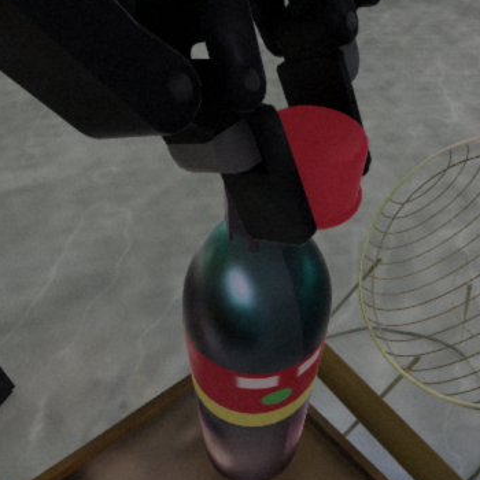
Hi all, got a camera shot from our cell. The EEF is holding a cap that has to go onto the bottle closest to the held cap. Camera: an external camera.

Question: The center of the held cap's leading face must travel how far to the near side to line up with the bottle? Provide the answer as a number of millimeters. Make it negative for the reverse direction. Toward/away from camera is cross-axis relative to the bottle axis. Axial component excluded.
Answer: -8.4

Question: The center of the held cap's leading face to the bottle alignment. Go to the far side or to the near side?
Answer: far side

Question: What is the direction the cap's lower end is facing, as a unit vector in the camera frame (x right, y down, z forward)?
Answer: [-0.09, 0.71, 0.70]

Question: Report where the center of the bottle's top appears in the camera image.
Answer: (262, 187)

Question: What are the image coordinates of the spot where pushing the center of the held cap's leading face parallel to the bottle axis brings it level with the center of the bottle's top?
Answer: (304, 209)

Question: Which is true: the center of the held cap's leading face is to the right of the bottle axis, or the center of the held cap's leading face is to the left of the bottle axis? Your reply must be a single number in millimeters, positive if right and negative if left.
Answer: 13.7

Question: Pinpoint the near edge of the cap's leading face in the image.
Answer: (305, 231)

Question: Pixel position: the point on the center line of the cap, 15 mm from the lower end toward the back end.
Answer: (312, 150)

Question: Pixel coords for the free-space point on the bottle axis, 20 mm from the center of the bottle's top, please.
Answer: (265, 136)

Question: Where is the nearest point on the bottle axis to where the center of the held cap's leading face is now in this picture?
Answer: (263, 169)

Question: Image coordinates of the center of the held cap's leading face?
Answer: (306, 190)

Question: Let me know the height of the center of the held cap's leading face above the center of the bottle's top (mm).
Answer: 7.6
